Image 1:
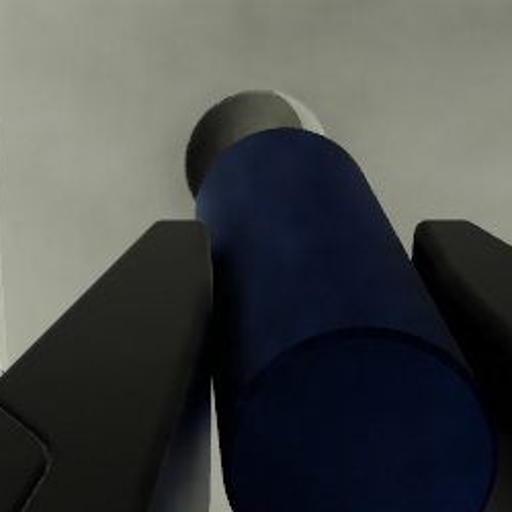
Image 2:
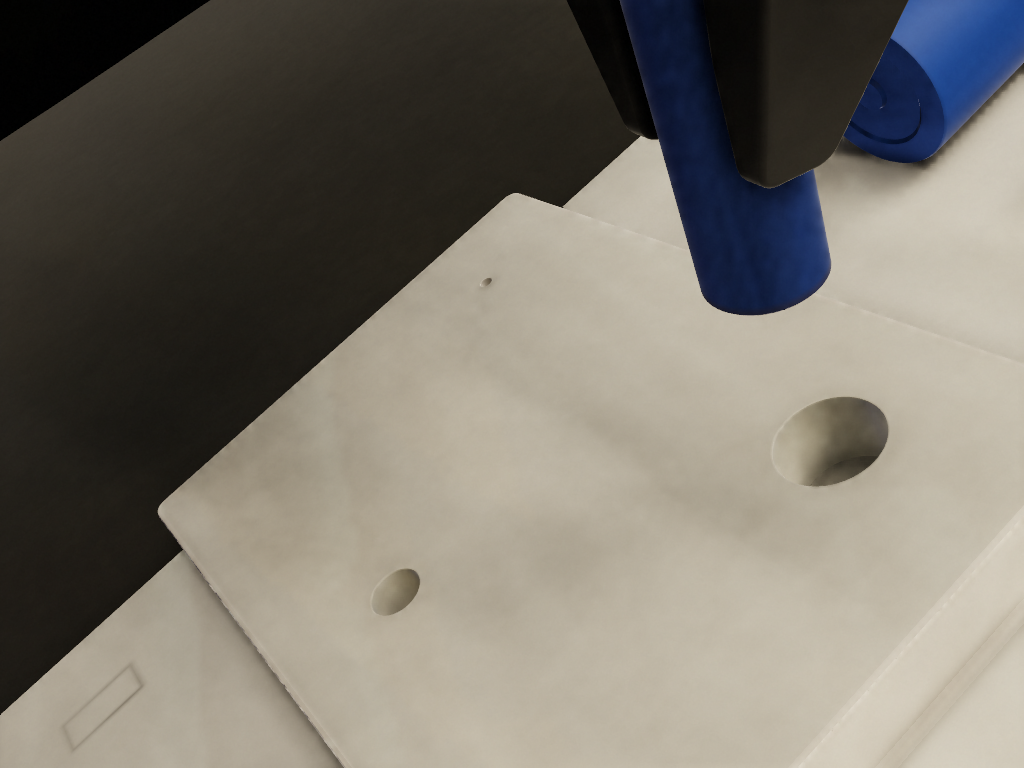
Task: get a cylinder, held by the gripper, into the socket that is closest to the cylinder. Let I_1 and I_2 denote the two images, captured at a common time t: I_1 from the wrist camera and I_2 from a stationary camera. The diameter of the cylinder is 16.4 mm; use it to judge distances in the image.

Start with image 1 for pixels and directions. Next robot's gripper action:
Tilt the cylinder's tail end 5 degrees right and 8 degrees up in the image, pivoting on its leading end. Shift the cylinder 3.1 mm right. Then guide it straight in.

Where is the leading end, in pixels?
(283, 212)

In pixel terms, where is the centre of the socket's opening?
(258, 162)

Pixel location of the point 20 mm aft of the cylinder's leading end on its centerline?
(307, 288)

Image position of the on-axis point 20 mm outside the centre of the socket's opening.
(289, 187)

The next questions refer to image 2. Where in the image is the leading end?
(765, 276)

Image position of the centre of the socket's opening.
(828, 439)

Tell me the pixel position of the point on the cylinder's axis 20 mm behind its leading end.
(733, 141)

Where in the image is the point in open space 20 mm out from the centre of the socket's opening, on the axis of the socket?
(782, 343)

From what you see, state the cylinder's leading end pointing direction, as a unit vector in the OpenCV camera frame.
[0.31, 0.73, 0.61]

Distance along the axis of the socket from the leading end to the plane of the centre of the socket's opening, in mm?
33.2 mm

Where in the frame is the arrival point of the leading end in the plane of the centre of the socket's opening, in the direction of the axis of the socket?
(845, 446)

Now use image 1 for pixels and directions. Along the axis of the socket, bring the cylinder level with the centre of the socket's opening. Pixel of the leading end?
(231, 165)
